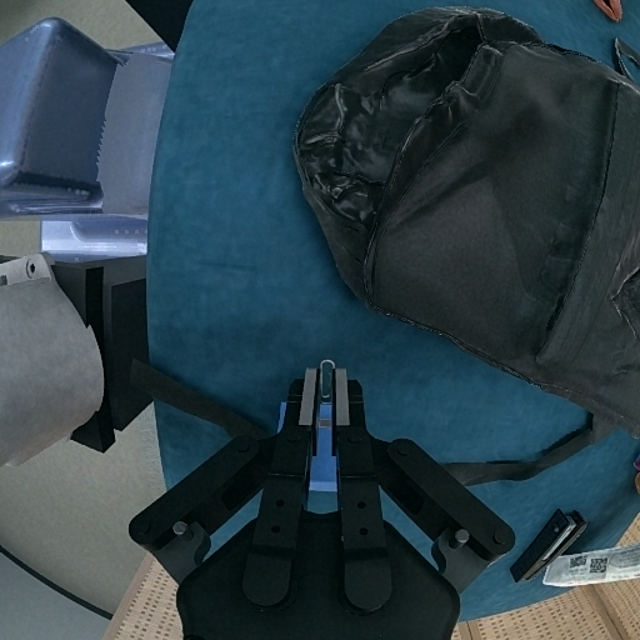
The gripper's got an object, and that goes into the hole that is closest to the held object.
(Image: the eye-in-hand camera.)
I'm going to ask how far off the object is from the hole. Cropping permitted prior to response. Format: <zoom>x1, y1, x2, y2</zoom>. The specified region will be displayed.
<zoom>250, 320, 380, 450</zoom>
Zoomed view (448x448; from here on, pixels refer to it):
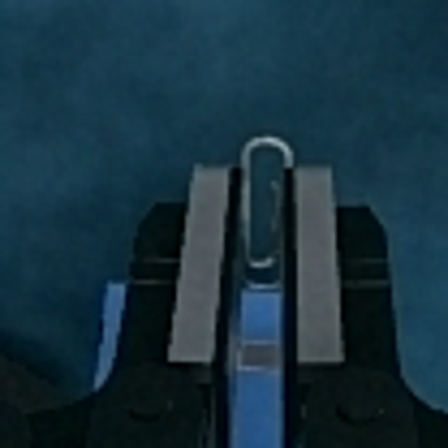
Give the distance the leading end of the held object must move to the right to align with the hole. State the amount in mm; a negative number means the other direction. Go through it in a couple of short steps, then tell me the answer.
Leading end at [262, 289], hole at [271, 356]
Gap along the axis ≈ 28.1 mm
Pushed straight in, it lands at [258, 366]
Its miss has a component of 12.5 px to the left
Scale that way ≈ 5.73 px/mm
Offset = 12.5 / 5.73 = 2.2 mm
Answer: 2.2
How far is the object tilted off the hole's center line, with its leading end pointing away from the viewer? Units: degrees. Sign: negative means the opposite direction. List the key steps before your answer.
If it were straight, the object would be seen about 29° from end-on
It's seen about 43° from end-on
Its back end leans 43 - 29 = 14° away from the viewer, so its leading end points toward the viewer
Answer: -14
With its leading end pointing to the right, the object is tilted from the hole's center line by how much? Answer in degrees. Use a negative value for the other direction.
2
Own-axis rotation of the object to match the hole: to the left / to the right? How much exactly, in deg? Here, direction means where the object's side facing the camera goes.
1° left
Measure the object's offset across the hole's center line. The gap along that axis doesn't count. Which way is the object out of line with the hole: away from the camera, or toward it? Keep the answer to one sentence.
It is out of line toward the camera.
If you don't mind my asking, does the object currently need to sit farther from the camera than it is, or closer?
farther
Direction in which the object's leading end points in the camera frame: [0.01, 0.85, 0.52]
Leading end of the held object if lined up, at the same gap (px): [277, 279]
